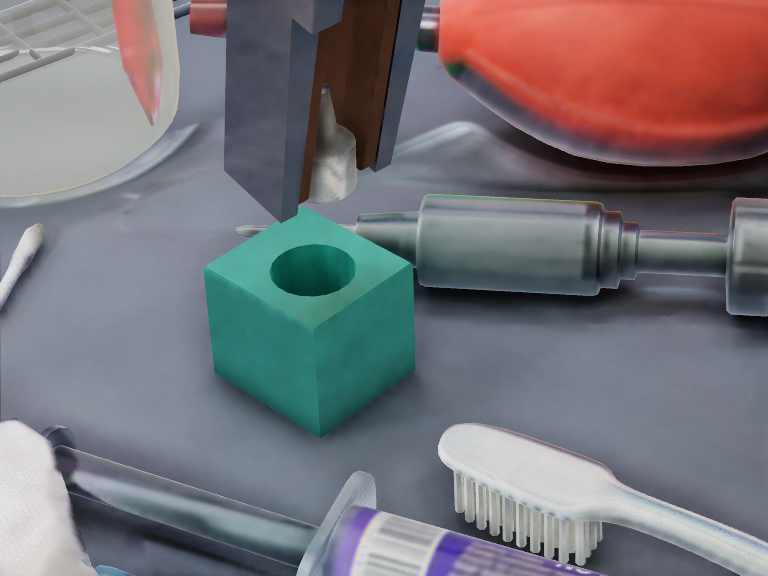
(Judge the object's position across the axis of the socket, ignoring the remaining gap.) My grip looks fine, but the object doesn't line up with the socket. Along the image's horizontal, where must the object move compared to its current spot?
To the left of it.

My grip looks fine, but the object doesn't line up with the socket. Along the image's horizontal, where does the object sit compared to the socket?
To the right of it.

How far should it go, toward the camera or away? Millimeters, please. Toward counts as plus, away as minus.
-3.8 mm

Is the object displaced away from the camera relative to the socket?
No

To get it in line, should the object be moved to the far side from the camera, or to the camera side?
To the far side from the camera, 3.8 mm.
